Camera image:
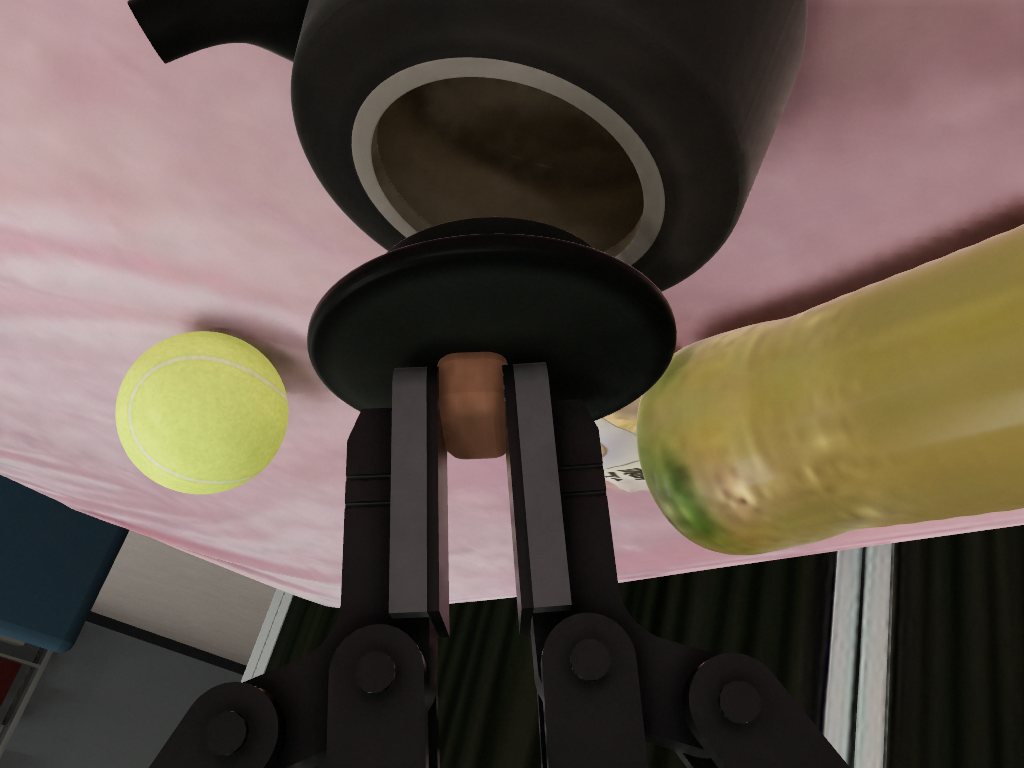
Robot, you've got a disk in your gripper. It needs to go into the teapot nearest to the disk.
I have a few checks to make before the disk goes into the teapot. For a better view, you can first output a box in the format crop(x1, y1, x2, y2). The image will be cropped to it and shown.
crop(220, 0, 790, 570)
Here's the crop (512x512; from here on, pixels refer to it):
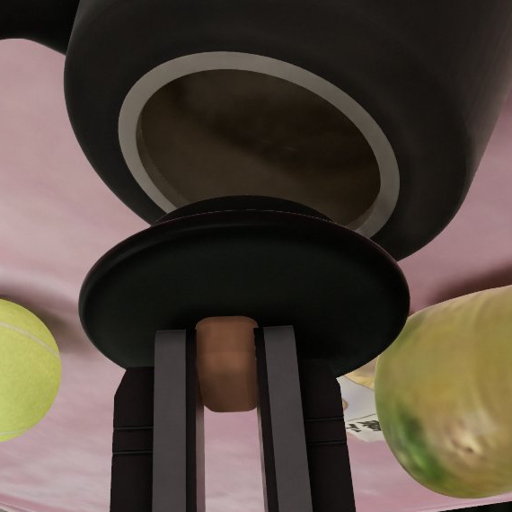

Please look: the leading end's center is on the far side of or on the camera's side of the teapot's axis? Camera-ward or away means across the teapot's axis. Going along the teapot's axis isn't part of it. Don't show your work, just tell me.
Far side

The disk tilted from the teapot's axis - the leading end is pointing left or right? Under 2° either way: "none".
Left

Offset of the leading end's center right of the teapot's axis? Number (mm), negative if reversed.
3.4

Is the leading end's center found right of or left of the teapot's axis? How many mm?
3.4 mm right

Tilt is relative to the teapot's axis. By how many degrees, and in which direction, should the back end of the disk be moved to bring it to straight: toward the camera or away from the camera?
3°, away from the camera
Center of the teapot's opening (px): (255, 171)
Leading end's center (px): (244, 265)
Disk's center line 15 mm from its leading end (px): (245, 333)
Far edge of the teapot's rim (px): (234, 240)
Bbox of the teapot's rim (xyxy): [135, 69, 380, 249]
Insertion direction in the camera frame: [0.24, -0.85, 0.47]
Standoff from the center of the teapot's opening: 21.2 mm
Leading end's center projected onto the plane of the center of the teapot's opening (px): (270, 182)
